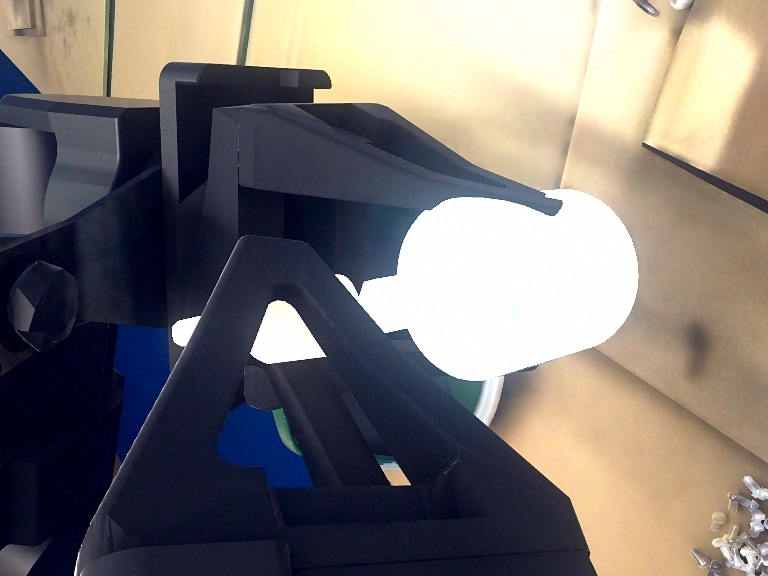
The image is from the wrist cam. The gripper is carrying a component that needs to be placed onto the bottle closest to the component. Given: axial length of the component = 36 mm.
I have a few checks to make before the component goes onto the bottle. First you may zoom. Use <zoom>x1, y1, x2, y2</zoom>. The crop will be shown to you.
<zoom>90, 90, 470, 470</zoom>
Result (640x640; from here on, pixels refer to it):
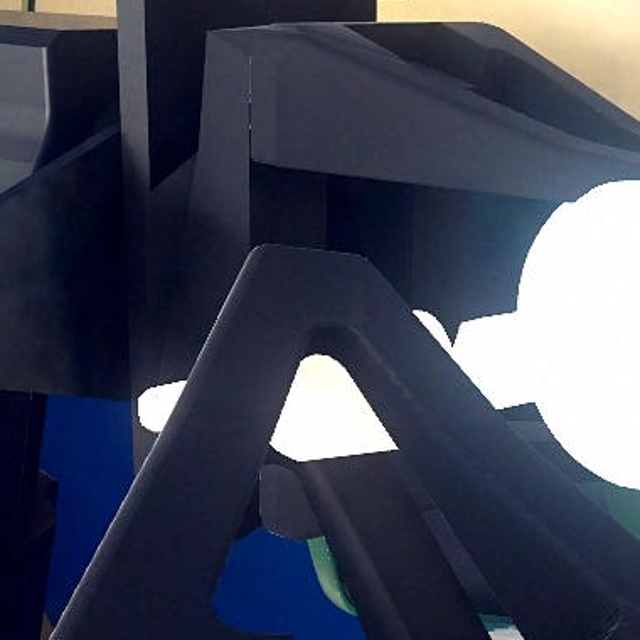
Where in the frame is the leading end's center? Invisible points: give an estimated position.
(424, 377)
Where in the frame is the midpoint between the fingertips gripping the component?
(289, 307)
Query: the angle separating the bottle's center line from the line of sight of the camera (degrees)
54
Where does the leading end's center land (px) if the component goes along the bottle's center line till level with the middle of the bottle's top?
(490, 364)
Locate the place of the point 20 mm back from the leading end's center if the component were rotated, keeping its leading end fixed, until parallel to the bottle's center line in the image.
(283, 404)
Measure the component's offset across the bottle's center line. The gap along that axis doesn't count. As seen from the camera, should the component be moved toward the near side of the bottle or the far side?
far
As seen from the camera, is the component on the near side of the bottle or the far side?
near
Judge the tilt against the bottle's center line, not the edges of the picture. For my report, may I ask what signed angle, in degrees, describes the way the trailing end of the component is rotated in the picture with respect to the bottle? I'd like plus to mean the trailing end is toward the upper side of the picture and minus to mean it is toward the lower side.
+4°
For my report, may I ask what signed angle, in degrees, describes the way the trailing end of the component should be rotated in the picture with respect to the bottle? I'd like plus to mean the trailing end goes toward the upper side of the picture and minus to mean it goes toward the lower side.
-4°
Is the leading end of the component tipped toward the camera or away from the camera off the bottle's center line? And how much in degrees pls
4° toward
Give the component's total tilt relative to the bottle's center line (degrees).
6
